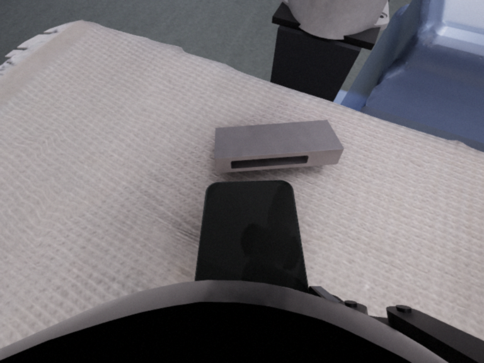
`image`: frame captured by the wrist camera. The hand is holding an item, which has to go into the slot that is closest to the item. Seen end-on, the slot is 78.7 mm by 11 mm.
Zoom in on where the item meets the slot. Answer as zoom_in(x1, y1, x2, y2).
zoom_in(100, 50, 350, 300)
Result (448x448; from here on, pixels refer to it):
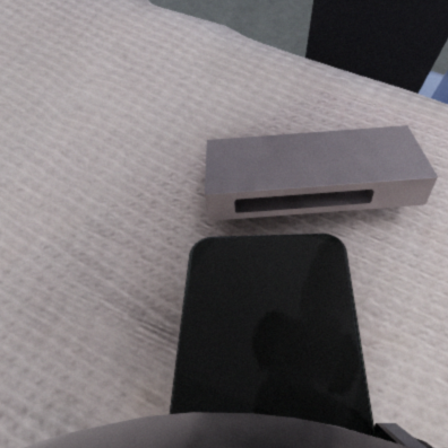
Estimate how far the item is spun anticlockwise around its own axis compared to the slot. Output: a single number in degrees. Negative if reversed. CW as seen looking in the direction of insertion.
+1
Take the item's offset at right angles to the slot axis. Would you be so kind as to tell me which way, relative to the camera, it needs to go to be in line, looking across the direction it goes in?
Away from the camera
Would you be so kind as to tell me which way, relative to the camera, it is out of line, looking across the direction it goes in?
Toward the camera
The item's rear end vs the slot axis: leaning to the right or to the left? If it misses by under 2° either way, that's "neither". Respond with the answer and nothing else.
left
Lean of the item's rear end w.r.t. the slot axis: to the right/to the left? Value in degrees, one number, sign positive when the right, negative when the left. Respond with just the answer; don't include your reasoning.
-5
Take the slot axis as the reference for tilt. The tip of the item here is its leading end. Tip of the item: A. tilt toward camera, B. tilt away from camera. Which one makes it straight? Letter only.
B
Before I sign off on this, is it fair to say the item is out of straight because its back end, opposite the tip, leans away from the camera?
Yes
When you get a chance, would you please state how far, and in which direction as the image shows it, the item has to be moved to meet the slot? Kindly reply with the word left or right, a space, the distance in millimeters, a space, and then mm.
right 22.3 mm
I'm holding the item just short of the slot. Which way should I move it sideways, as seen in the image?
Right.
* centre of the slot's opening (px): (303, 201)
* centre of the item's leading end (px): (266, 237)
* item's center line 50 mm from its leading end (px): (268, 335)
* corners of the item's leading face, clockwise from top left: (201, 235), (333, 231), (331, 239), (203, 243)
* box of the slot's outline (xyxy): [233, 189, 374, 213]
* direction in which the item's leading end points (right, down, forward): [0.01, -0.84, 0.55]
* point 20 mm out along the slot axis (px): (309, 227)
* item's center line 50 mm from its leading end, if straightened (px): (276, 329)
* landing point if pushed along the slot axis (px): (262, 195)
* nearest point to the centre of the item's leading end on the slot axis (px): (312, 242)
